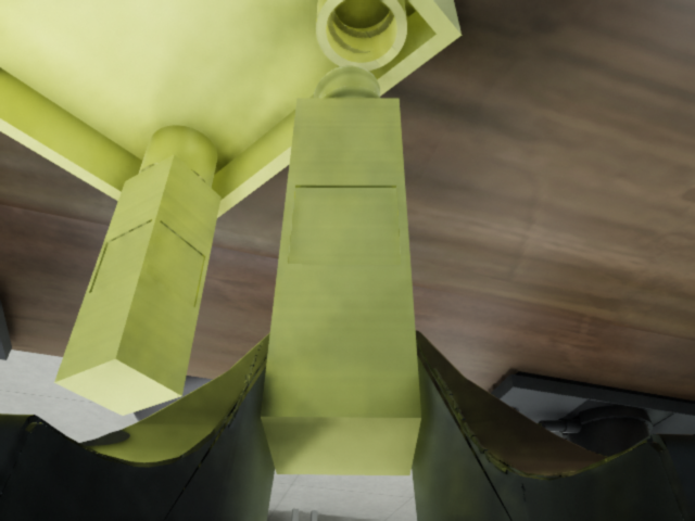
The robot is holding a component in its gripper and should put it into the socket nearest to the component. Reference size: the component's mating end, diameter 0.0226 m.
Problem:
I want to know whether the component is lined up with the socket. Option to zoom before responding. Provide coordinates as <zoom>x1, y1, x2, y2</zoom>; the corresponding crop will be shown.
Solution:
<zoom>170, 0, 580, 410</zoom>
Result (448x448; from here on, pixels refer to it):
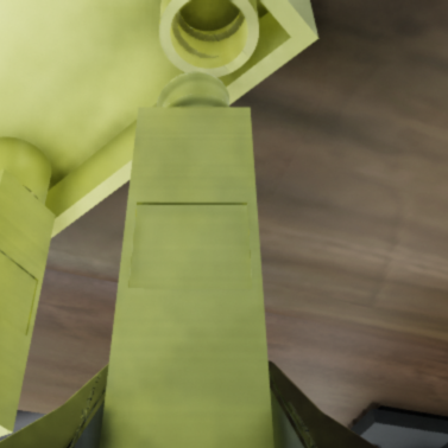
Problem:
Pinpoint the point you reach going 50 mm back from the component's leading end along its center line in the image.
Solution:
[194, 212]
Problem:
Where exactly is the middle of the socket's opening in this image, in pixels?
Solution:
[209, 33]
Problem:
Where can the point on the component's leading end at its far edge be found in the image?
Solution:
[196, 126]
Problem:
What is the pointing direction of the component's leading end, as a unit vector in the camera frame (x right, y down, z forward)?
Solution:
[0.01, -0.77, 0.64]
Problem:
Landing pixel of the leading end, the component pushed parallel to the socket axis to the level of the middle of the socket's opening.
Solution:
[196, 59]
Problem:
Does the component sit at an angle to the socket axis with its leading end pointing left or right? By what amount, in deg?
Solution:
Right, 1 degree
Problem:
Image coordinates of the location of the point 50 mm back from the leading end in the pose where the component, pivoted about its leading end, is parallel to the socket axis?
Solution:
[196, 211]
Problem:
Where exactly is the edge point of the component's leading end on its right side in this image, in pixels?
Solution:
[229, 98]
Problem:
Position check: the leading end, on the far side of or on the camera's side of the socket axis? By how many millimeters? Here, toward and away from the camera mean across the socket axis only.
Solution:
Far side, 9 mm
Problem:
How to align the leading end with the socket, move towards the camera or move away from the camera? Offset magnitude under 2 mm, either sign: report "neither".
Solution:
Towards
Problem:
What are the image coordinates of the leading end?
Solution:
[196, 98]
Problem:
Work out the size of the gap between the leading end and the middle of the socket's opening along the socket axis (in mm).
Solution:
22 mm
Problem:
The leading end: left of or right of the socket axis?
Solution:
Left
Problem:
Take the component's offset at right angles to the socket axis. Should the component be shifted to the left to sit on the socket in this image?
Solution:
No
